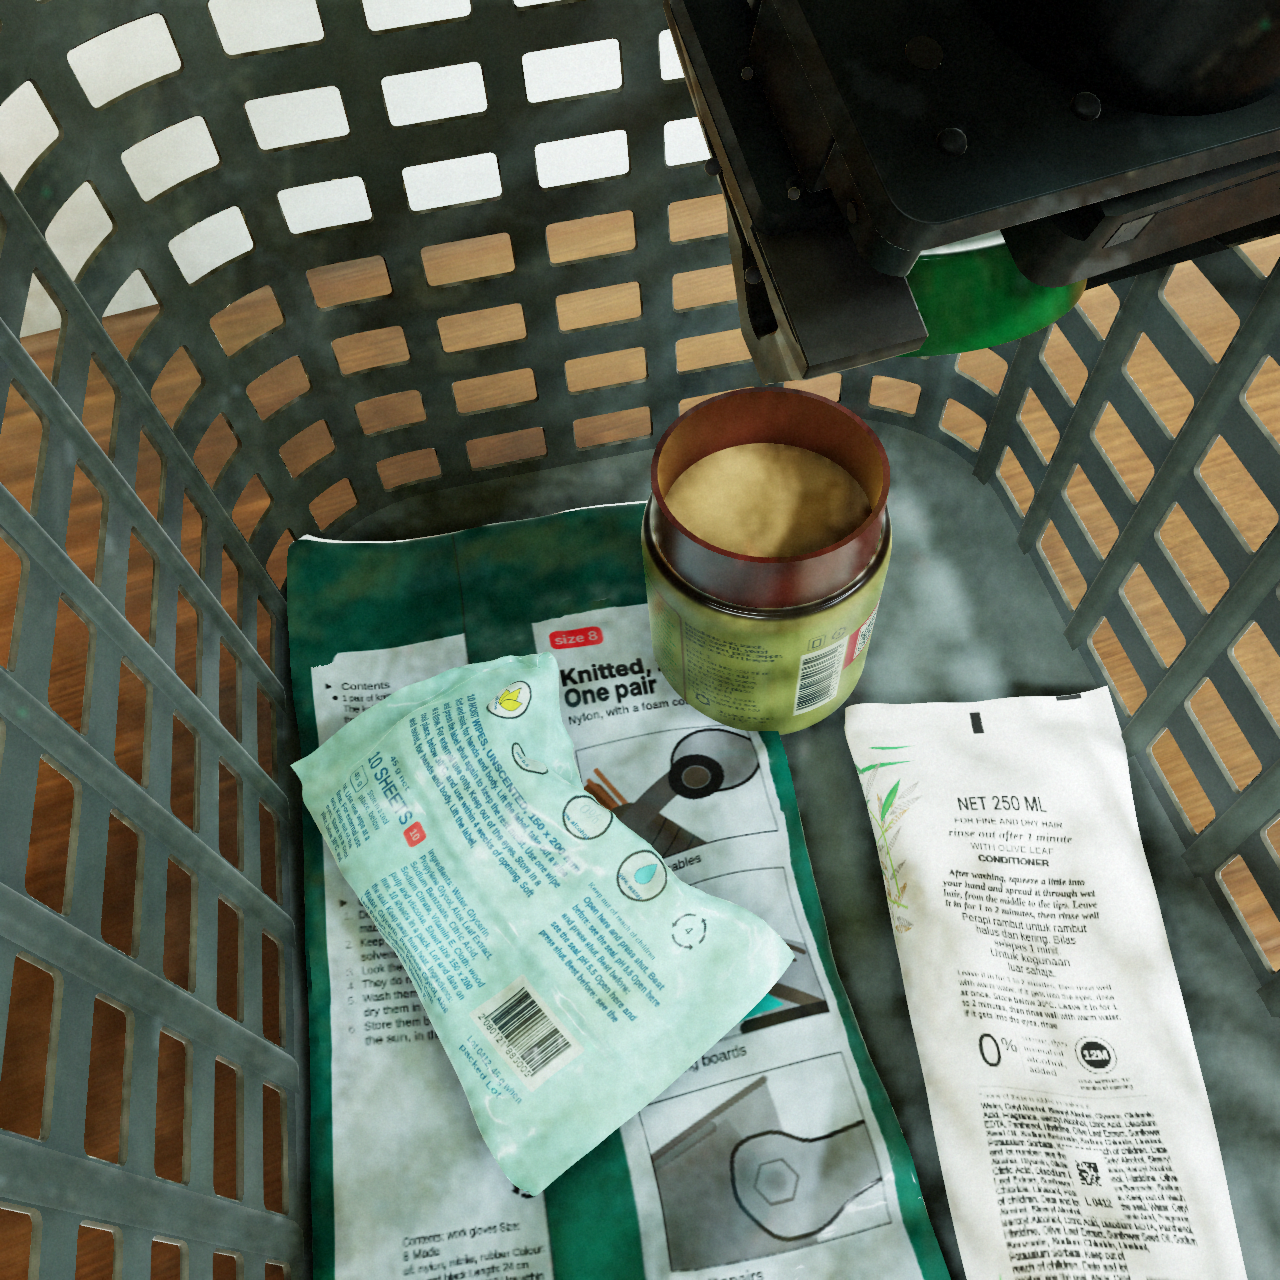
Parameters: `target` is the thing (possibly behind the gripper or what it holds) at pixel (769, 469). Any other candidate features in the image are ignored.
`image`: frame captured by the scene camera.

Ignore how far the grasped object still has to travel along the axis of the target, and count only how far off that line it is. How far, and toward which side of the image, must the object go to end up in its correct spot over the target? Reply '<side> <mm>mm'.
left 29mm
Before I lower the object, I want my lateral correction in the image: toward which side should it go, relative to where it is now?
The left.
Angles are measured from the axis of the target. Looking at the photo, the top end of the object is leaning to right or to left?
left
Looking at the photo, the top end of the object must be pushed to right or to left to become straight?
right
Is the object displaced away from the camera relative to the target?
Yes
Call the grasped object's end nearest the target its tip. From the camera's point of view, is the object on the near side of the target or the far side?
The far side.
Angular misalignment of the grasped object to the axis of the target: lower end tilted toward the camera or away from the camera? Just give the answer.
toward
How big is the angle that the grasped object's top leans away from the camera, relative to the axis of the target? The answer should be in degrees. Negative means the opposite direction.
13
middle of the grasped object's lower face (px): (921, 281)
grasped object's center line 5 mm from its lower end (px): (921, 258)
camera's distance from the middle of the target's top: 28.4 cm
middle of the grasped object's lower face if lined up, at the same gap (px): (779, 308)
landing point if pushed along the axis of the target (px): (890, 445)
